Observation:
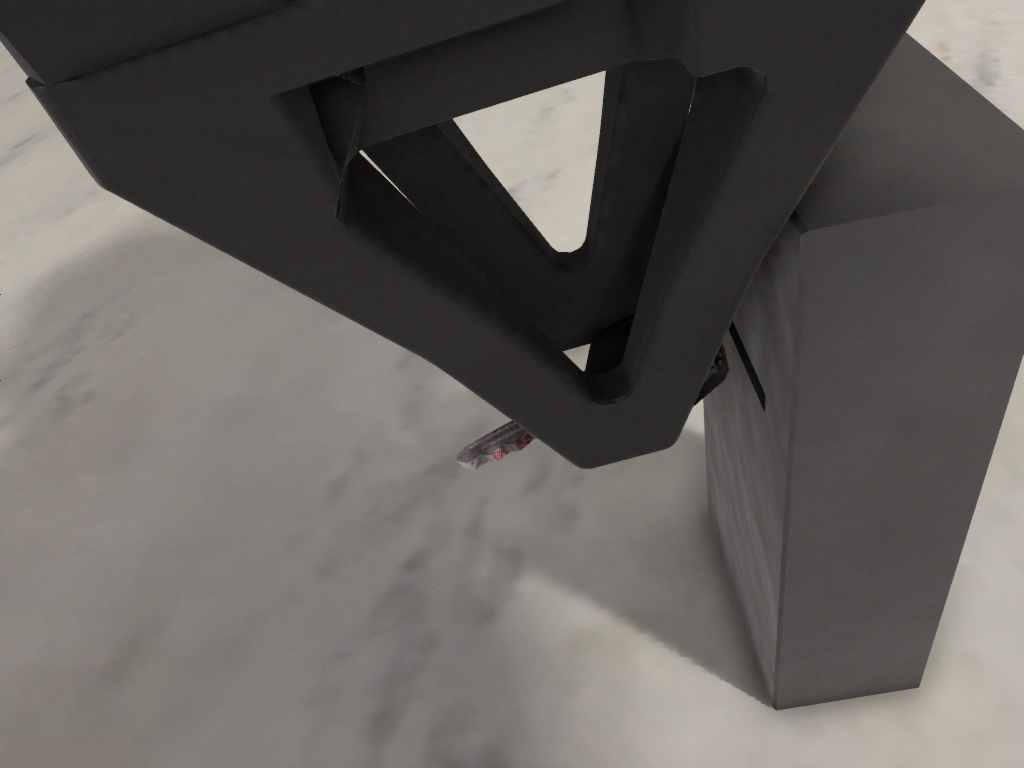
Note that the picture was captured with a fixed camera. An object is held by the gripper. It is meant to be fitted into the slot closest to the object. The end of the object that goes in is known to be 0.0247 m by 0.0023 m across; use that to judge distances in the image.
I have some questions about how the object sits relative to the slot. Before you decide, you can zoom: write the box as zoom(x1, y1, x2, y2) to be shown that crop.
zoom(340, 0, 920, 580)
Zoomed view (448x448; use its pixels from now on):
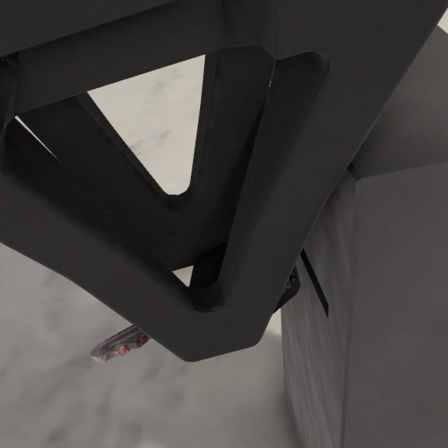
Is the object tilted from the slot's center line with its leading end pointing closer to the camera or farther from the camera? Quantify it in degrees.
Closer, 14°
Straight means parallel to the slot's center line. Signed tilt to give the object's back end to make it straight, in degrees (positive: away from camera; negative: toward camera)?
-14°
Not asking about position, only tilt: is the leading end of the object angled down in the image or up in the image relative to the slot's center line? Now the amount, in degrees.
Up, 16°
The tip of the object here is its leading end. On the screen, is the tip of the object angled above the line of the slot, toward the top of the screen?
Yes
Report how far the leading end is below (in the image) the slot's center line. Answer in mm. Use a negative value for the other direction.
-2.1
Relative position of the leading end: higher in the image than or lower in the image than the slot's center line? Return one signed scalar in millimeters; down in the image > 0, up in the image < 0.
-2.1
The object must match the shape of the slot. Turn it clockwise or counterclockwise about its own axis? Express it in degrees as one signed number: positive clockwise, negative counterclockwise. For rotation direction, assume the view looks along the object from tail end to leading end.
-1
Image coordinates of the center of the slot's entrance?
(307, 264)
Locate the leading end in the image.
(290, 255)
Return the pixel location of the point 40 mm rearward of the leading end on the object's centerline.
(114, 345)
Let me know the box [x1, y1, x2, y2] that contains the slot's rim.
[289, 216, 328, 319]
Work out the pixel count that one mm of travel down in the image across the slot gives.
5.3
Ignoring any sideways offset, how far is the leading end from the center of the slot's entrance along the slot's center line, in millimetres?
2.4 mm
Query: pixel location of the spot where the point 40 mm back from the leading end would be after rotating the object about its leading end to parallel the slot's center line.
(85, 295)
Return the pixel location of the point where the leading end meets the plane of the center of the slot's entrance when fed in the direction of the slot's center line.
(303, 253)
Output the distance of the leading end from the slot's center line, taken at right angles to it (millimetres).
2.7 mm
